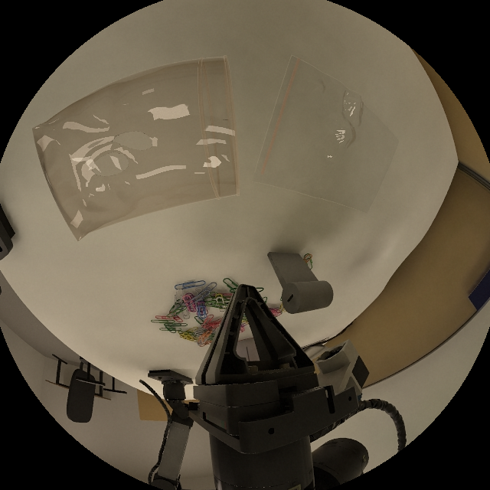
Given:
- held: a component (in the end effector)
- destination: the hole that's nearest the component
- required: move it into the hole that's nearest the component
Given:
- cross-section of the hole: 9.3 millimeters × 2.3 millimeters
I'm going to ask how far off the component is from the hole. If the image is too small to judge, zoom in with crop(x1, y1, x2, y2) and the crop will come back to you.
crop(230, 250, 330, 350)
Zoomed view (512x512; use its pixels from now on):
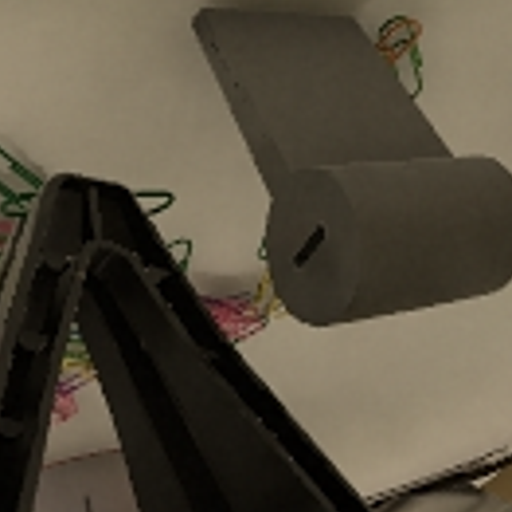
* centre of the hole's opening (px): (309, 247)
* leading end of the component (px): (170, 203)
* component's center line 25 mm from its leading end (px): (37, 206)
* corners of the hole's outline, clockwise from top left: (321, 221), (327, 234), (298, 271), (292, 259)
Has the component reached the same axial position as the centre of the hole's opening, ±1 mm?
no
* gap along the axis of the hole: 9.8 mm
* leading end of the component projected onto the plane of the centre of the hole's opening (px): (221, 201)
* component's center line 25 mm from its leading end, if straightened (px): (27, 208)
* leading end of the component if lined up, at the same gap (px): (254, 252)
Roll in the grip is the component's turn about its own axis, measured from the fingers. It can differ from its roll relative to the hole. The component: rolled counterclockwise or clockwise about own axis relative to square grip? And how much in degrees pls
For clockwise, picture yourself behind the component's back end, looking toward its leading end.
Unclear from this view: somewhere between 25° clockwise and 3° counterclockwise. I'd look again from closer, or from another side.
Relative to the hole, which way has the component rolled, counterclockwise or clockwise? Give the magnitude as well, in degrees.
Hard to tell from this view: probably between 25° clockwise and 3° counterclockwise. A closer look or another angle would help.
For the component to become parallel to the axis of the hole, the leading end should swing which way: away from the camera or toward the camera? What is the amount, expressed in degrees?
toward, 8°
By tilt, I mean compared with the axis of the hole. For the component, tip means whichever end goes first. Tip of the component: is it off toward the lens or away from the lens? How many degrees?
Away from the lens, 8°
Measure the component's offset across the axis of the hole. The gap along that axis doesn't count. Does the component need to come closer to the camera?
Yes.
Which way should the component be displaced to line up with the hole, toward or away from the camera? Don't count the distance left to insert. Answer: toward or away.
toward
